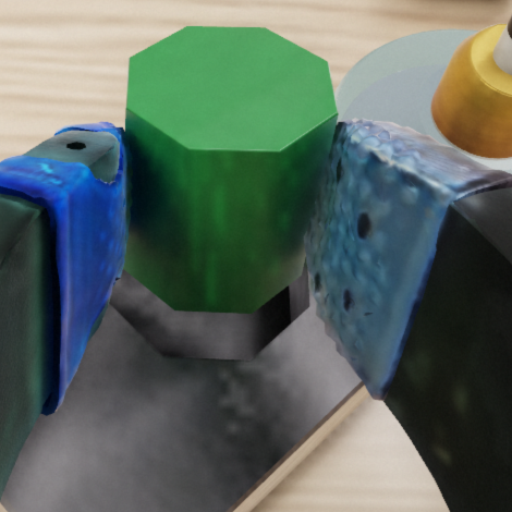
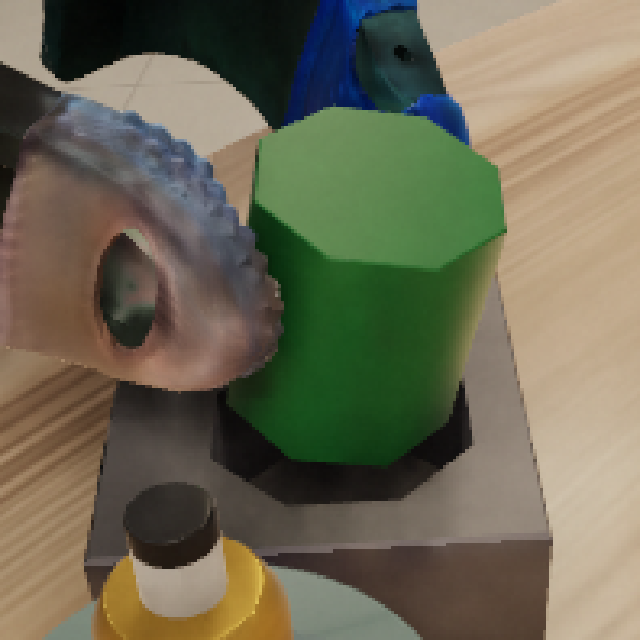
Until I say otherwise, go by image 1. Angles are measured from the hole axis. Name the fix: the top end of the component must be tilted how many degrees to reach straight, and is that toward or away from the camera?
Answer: 15 degrees toward the camera
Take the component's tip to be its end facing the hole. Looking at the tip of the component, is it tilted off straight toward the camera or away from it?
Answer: Toward
